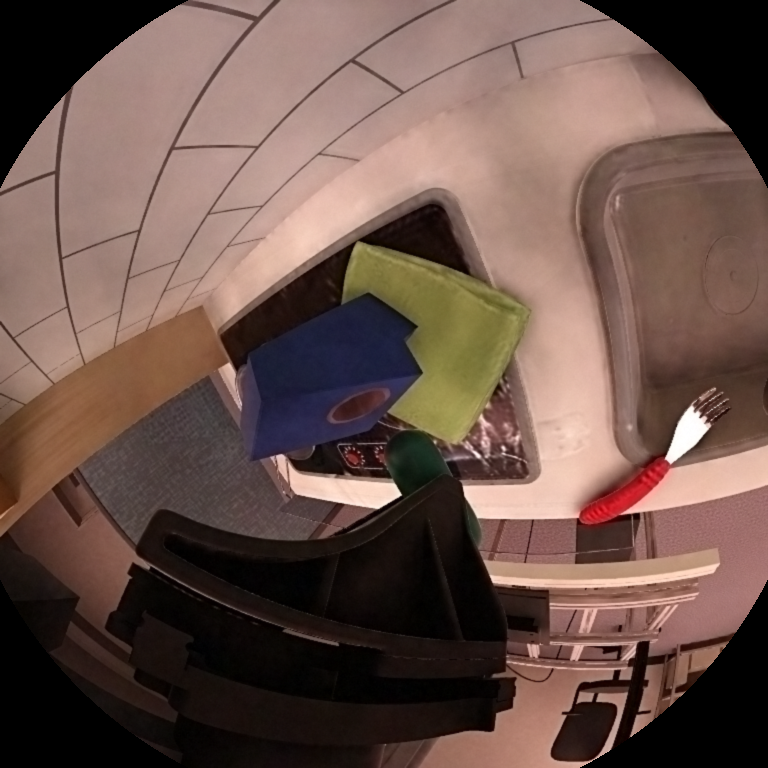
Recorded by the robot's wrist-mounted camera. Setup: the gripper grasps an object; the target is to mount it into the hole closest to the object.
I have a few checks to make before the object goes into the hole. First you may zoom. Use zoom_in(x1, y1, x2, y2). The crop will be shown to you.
zoom_in(280, 320, 460, 500)
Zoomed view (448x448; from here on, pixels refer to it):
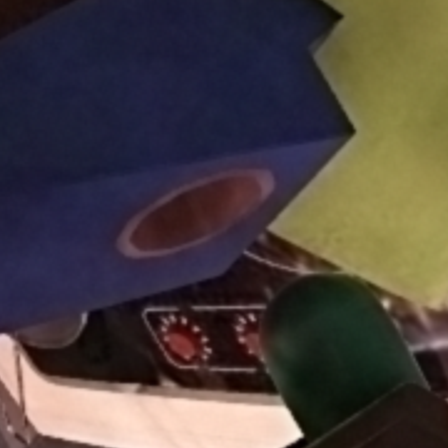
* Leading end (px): (293, 281)
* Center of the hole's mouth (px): (196, 215)
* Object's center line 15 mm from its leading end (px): (329, 346)
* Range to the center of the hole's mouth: 13.9 cm

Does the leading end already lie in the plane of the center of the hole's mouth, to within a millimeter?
No
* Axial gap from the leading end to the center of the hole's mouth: 16.5 mm
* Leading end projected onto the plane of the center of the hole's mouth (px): (257, 210)
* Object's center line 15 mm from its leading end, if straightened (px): (327, 347)

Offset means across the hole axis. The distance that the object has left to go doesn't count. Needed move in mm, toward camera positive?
13.4 mm

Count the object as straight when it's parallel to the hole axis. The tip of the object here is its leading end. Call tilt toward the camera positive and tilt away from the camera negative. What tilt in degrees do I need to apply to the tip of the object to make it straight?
-3°

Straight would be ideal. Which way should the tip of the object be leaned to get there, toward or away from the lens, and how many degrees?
Away from the lens, 3°

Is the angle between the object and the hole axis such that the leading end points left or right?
Left
